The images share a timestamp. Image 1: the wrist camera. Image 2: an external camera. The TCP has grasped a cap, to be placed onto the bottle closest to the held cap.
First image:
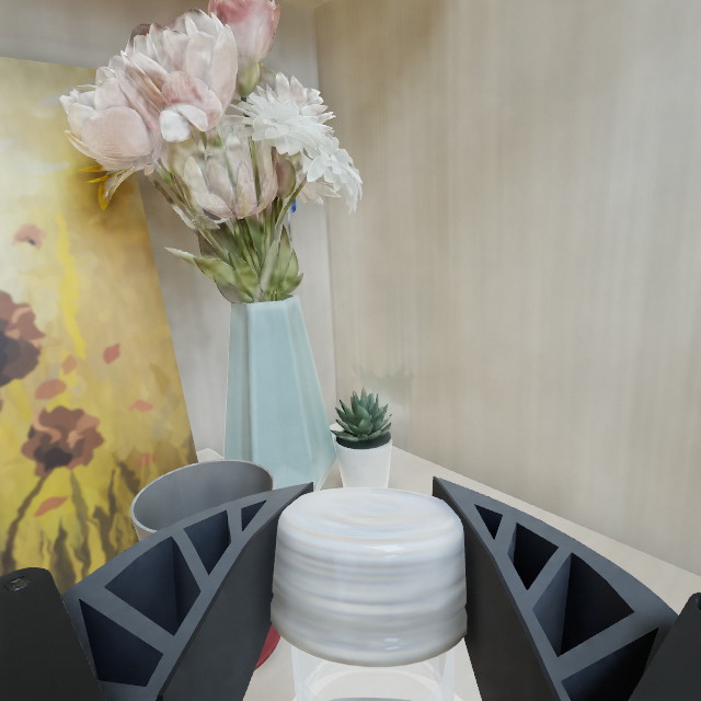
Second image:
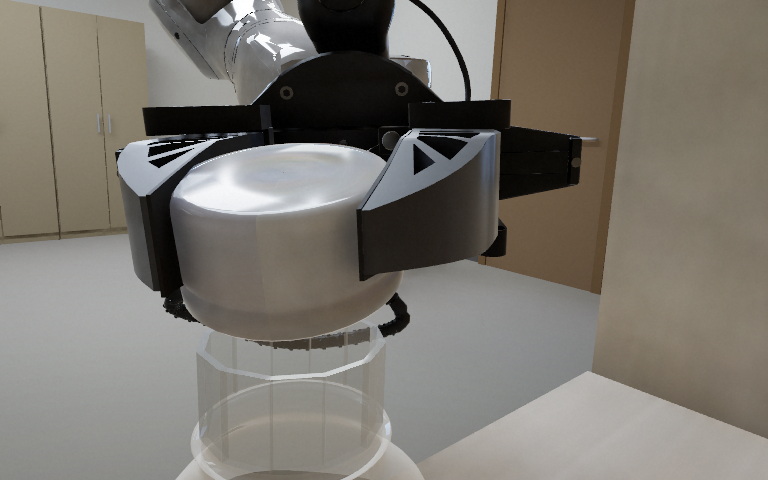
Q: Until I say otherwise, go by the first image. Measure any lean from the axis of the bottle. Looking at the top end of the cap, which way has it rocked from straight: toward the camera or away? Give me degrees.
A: Away from the camera, 16°
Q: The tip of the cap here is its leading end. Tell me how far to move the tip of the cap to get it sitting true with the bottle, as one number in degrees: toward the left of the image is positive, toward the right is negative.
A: -4°
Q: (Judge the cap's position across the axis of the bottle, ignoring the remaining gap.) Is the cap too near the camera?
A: Yes
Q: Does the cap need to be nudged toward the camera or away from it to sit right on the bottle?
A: Away from it
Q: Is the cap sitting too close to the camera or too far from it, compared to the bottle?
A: Too close
